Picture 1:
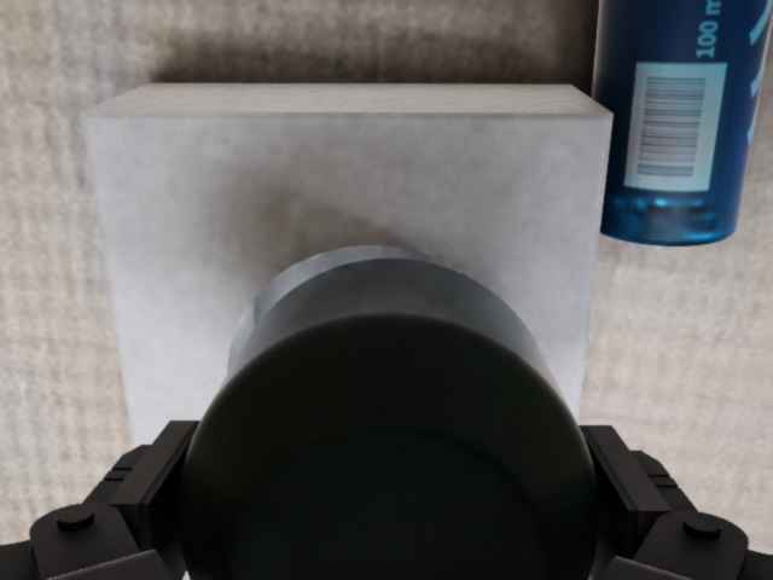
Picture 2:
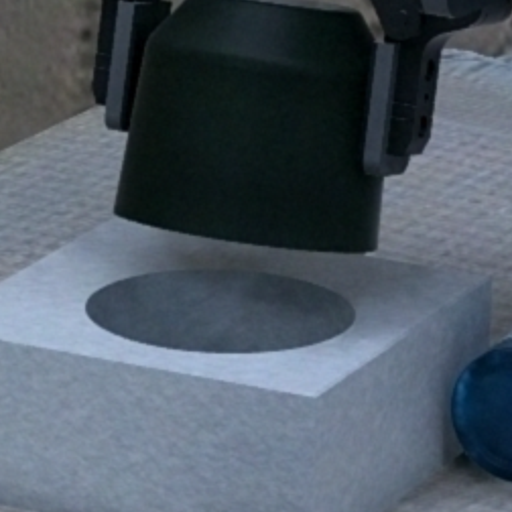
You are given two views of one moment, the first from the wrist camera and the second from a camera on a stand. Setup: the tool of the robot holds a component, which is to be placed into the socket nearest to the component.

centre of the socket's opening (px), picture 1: x=373, y=384
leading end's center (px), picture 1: x=390, y=420
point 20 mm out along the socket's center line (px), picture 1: x=369, y=426
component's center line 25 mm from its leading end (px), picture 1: x=389, y=464
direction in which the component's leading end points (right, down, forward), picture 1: [0.01, -0.17, 0.99]
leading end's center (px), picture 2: x=245, y=230
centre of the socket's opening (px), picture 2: x=220, y=310
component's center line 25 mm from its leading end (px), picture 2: x=257, y=143
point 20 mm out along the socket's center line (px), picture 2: x=222, y=243
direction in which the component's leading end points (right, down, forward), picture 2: [-0.14, 0.98, 0.14]
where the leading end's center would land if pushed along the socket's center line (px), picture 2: x=242, y=309
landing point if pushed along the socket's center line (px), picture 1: x=393, y=371
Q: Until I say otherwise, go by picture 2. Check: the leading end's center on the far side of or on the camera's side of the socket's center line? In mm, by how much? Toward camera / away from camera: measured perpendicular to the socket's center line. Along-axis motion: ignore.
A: 1.5 mm to the far side
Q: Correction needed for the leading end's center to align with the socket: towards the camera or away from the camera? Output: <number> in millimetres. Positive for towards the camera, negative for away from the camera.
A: 1.5
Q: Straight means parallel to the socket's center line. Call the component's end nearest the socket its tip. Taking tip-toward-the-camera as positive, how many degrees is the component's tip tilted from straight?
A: 11 degrees
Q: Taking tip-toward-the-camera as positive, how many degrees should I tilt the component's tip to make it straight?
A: -11 degrees
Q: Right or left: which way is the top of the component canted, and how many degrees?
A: Right, 6 degrees
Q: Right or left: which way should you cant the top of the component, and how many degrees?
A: Left, 6 degrees
